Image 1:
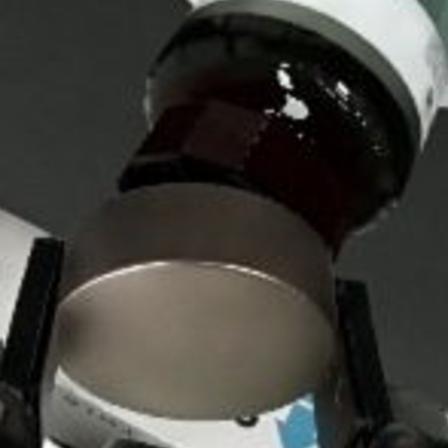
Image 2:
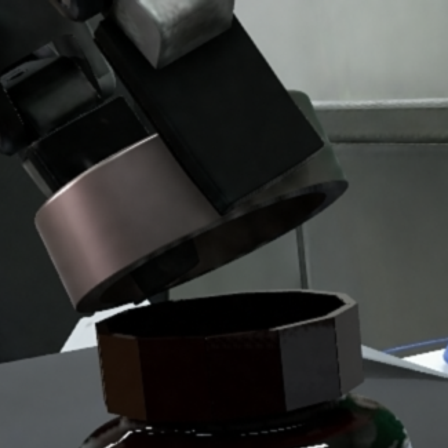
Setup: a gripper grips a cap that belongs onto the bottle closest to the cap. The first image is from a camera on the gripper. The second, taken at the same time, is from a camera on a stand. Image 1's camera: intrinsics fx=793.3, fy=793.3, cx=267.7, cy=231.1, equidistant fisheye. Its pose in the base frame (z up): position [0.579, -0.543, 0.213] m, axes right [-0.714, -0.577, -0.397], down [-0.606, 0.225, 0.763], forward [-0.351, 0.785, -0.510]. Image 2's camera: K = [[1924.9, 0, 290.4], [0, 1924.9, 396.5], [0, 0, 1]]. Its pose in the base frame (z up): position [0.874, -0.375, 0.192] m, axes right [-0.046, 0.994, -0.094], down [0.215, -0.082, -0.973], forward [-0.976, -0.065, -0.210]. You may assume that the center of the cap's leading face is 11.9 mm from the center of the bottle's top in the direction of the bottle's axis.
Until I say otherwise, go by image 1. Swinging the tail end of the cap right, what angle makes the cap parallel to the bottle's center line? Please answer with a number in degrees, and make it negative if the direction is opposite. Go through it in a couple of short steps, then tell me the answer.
Leading end at (196, 278)
10 mm back along its center line: (193, 319)
If it were straight, that would be at (173, 319)
The difference has a component of 17.6 px right
At about 5.2 px/mm, that's 17.6 / 5.2 = 3.4 mm
Its tail end leans asin(3.4 / 10) = 20° that way, so its leading end points left
Answer: -20
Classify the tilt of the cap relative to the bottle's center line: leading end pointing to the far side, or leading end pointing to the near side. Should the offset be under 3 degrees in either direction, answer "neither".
far side
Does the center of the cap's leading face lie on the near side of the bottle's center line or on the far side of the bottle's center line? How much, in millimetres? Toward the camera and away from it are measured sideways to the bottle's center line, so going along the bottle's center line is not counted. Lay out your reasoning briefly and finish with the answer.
Image 1: leading end at (196, 278), bottle at (218, 233)
Image 2: leading end at (213, 248), bottle at (225, 312)
Let g be the gap along the axis, d the offset away from image 1's camera, and s the offset to the right in image 1
s ≈ 0.4 mm
In image 1 it looks 9.9 mm out along the axis: 0.88 g + 0.48 d = 9.9
In image 2 it looks -1.0 mm across the axis (right is positive): 0.97 d - 0.26 s = -1.0
Solving: g = 11.8 mm, d = -0.9 mm
Answer: 0.9 mm to the near side
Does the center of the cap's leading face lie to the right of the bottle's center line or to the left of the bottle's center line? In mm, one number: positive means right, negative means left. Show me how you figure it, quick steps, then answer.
Leading end at (196, 278), bottle at (218, 233)
Gap along the axis ≈ 11.9 mm
Pushed straight on, it lands at (221, 232)
Its miss has a component of 1.7 px right
Scale that way ≈ 4.84 px/mm
Offset = 1.7 / 4.84 = 0.4 mm
Answer: 0.4
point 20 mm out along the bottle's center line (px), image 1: (175, 312)
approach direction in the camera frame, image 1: [0.40, -0.76, 0.51]
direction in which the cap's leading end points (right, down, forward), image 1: [-0.01, -0.75, 0.66]
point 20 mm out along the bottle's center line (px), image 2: (214, 203)
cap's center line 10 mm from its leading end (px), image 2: (190, 199)
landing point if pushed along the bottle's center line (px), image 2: (219, 313)
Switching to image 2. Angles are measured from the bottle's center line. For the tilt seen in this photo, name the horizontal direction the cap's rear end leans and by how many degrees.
Left, 19°
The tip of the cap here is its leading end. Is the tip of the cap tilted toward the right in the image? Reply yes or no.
yes
